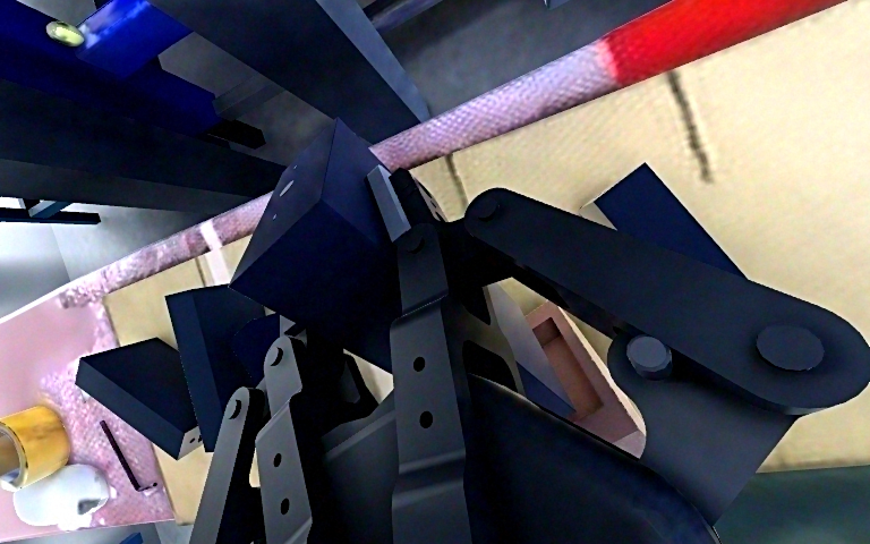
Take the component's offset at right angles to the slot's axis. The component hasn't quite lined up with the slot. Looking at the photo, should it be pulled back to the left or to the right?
It should be pulled back to the right.
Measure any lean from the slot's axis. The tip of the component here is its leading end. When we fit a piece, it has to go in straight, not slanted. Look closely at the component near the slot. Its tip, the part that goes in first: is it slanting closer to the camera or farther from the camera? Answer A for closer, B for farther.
B
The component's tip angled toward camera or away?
away
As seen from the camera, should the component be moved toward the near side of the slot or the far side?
far
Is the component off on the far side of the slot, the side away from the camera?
No
